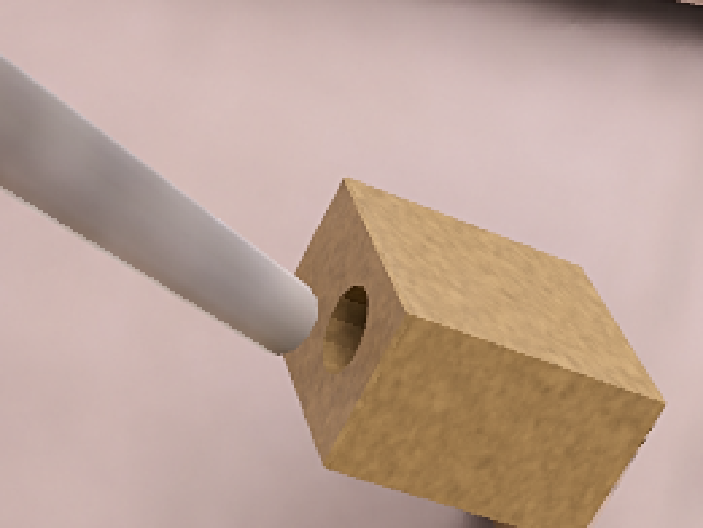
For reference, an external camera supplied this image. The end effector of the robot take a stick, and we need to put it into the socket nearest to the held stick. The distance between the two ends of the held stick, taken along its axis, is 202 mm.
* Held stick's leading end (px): (287, 319)
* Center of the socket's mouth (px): (345, 329)
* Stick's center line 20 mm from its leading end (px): (159, 232)
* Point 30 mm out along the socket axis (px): (75, 238)
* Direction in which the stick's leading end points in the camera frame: [0.55, 0.29, 0.78]
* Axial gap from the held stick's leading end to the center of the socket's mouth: 6.7 mm
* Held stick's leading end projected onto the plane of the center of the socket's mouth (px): (343, 338)
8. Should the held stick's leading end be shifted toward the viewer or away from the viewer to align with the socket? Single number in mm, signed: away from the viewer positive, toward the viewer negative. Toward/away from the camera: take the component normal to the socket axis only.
+0.4
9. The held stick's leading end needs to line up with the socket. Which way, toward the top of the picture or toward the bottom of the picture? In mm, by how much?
0.9 mm up
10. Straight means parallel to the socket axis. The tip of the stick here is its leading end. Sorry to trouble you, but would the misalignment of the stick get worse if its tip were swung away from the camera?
Yes
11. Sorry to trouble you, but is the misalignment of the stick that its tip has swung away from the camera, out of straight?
Yes
